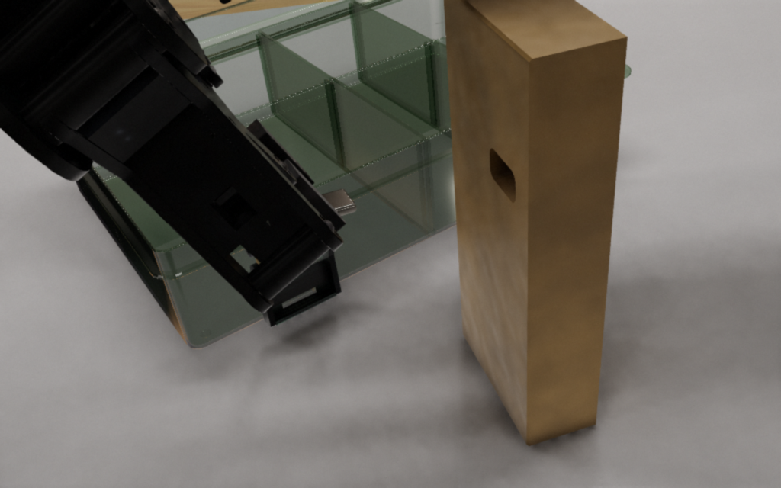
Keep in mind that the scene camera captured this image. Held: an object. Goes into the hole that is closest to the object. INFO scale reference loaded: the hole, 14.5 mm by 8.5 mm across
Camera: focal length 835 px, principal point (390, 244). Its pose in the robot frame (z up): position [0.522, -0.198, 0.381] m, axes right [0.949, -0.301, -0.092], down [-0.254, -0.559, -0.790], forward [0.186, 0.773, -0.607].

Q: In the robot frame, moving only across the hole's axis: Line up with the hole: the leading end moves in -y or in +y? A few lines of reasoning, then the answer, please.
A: Move down in the image ≈ 3.2 mm, along [0.00, -0.57, -0.82]
Move away from the camera ≈ -4.2 mm, along [0.00, 0.82, -0.57]
y: 3.2 × -0.57 + -4.2 × 0.82 = -5.3 mm
Answer: -y

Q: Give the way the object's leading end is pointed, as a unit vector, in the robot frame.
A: [0.99, 0.13, -0.05]

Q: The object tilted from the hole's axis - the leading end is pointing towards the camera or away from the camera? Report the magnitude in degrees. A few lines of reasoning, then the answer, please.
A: If it were straight, the object would be seen about 81° from end-on
It's seen about 74° from end-on
Its back end leans 81 - 74 = 7° towards the camera, so its leading end points away from the camera
Answer: 7° away

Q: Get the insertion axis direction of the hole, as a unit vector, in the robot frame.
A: [1.00, 0.00, 0.00]

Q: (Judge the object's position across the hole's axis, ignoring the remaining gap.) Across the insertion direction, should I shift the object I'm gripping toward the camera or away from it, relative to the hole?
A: I should shift it toward the camera.

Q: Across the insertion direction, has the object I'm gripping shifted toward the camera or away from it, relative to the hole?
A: It has shifted away from the camera.

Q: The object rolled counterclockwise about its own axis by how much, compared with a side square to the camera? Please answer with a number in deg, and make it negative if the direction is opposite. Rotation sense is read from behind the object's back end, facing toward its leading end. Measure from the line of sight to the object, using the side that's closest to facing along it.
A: -36
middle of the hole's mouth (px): (502, 175)
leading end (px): (349, 199)
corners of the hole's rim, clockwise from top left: (489, 144), (515, 175), (515, 206), (490, 175)
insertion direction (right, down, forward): [0.95, -0.25, 0.19]
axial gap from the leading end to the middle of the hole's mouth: 35.1 mm
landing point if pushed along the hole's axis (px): (493, 163)
